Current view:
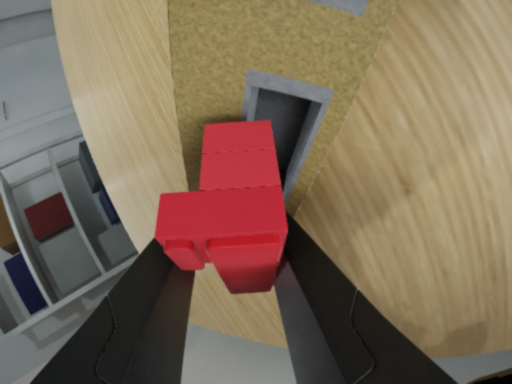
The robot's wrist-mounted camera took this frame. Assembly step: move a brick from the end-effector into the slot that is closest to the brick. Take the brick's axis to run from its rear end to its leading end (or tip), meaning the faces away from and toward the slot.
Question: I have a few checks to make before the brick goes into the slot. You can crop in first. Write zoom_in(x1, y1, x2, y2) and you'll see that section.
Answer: zoom_in(140, 0, 450, 310)
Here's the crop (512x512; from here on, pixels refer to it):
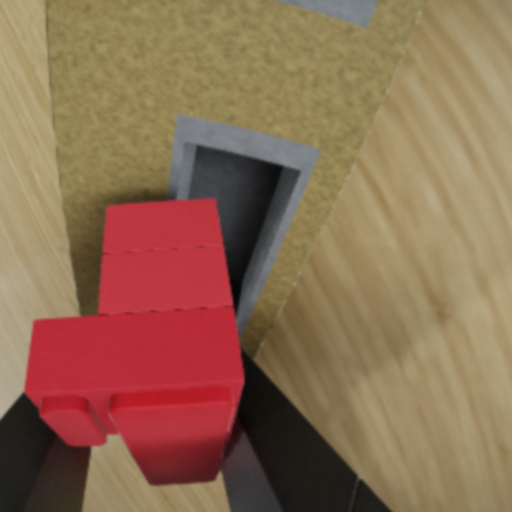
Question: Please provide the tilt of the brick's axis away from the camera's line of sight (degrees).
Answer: 54°
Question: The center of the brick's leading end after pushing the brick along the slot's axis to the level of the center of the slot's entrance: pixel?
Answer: (177, 269)
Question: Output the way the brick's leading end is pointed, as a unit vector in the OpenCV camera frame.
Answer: [-0.07, -0.83, 0.55]
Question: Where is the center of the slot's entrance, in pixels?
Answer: (215, 262)
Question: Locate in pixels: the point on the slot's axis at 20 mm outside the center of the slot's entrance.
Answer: (194, 351)
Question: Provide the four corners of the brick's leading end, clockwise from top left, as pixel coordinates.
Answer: (106, 205), (215, 197), (207, 354), (141, 358)
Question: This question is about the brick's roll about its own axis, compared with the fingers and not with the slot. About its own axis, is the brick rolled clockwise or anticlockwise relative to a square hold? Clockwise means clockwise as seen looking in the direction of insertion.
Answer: anticlockwise
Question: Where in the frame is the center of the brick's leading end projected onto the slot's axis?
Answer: (208, 292)
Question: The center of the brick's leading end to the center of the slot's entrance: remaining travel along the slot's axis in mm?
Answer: 7.4 mm
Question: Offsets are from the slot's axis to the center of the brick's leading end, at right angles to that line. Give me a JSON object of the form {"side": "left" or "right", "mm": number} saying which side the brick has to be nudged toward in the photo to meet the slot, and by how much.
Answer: {"side": "right", "mm": 6.8}
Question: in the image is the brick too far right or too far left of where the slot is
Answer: too far left
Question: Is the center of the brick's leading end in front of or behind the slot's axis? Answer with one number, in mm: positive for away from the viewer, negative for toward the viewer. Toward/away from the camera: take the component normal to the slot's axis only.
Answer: 4.7
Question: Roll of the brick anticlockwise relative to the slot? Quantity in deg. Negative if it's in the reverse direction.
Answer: 8
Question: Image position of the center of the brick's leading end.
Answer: (169, 297)
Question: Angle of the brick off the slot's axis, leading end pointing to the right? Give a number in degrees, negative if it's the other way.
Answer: -16
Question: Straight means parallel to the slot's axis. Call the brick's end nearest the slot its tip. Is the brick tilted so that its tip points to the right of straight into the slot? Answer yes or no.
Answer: no
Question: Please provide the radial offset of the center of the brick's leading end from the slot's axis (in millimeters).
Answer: 8.2 mm
